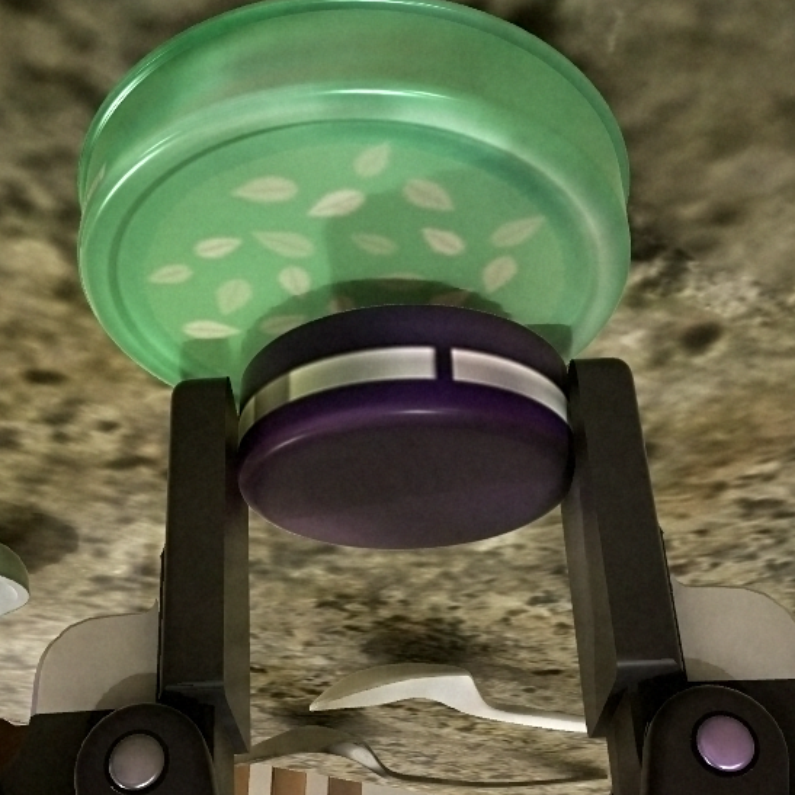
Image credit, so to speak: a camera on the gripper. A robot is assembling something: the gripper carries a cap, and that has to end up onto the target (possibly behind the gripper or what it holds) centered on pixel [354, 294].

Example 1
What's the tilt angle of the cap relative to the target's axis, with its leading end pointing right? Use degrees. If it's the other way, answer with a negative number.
0
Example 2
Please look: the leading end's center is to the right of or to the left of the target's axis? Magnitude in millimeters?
5.8 mm right
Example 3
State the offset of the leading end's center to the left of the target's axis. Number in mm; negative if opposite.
-5.8
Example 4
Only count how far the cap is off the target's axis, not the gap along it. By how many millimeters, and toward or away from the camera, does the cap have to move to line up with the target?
2.5 mm toward the camera.
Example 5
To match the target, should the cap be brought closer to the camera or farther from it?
Closer
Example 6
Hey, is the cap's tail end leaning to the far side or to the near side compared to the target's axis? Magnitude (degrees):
3° to the far side
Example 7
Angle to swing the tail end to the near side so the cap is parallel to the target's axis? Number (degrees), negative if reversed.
3
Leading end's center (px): [403, 390]
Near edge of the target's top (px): [343, 83]
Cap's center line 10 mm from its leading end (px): [405, 465]
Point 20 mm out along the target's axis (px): [355, 433]
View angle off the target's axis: 53°
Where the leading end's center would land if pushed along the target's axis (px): [400, 304]
